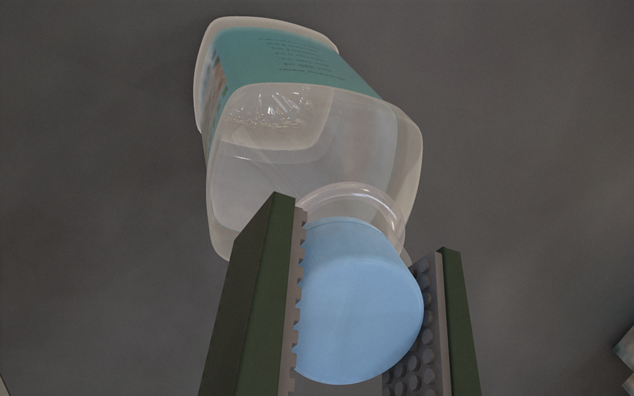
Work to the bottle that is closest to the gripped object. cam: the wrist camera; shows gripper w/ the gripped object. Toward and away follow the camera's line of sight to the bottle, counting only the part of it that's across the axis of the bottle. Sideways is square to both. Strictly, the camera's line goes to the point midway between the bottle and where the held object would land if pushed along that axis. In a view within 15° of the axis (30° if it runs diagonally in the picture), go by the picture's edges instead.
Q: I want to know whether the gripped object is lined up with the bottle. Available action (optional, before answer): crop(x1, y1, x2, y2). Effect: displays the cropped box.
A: crop(120, 66, 450, 396)
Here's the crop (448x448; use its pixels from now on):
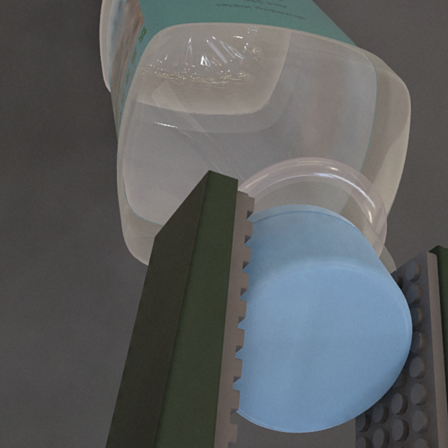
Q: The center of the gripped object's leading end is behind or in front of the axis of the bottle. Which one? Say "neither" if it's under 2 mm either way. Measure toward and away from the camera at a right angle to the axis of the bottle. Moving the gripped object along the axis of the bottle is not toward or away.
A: In front
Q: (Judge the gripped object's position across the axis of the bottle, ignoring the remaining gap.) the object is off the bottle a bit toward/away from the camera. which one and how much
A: toward, 3 mm
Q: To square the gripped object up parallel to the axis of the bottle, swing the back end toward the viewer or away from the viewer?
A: Away
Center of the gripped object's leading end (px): x=286, y=288
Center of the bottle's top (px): x=301, y=241
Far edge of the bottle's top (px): x=329, y=306
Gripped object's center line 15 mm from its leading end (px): x=310, y=338
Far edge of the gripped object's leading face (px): x=318, y=356
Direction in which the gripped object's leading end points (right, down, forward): [-0.22, -0.38, 0.90]
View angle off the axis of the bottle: 35°
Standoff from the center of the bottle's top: 15 mm
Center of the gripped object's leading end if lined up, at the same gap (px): x=323, y=286
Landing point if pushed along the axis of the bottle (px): x=267, y=242
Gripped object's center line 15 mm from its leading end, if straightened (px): x=309, y=344
